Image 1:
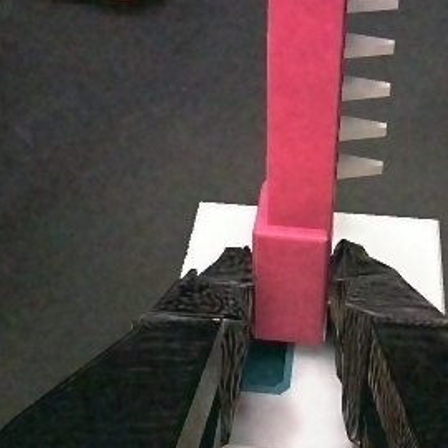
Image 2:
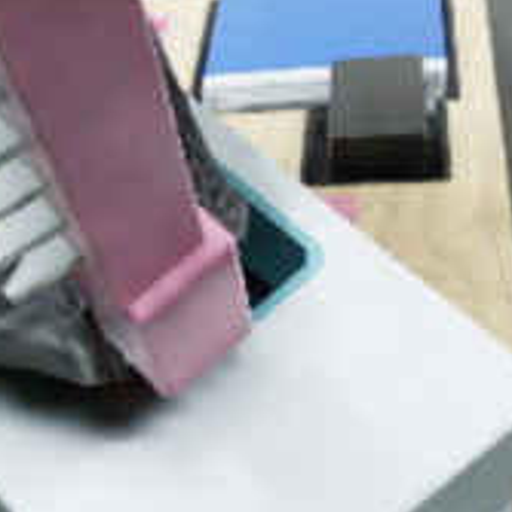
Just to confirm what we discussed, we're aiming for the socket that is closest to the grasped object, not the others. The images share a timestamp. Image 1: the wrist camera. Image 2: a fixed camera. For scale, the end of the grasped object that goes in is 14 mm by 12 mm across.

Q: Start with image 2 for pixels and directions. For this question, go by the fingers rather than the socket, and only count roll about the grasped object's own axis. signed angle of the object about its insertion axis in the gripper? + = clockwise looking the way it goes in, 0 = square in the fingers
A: +5°
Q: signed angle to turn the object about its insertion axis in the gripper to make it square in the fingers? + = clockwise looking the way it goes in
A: -5°
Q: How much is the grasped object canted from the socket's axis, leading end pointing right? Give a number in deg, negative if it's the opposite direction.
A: -1
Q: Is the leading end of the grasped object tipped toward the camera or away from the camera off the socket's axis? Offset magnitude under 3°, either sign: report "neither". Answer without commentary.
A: neither
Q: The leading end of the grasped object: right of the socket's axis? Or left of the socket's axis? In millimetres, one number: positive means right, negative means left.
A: -5.5
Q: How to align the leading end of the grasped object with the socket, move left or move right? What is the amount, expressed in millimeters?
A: right, 5.5 mm
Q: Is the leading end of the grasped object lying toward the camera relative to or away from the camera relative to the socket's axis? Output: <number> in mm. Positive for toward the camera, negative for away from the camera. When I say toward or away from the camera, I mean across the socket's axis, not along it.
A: +7.7
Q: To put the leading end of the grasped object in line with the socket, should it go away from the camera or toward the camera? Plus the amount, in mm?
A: away, 7.7 mm
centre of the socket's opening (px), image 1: (240, 340)
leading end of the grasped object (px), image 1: (292, 314)
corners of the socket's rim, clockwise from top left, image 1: (203, 297), (291, 304), (282, 387), (185, 378)
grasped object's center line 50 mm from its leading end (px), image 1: (299, 64)
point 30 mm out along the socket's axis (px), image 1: (239, 204)
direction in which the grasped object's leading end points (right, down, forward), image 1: [-0.02, 0.84, 0.54]
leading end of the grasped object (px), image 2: (169, 324)
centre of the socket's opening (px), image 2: (201, 254)
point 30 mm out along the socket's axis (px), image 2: (159, 122)
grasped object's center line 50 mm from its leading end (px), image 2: (81, 92)
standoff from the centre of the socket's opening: 2.2 mm
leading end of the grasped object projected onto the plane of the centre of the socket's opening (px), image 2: (172, 331)
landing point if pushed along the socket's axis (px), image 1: (291, 323)
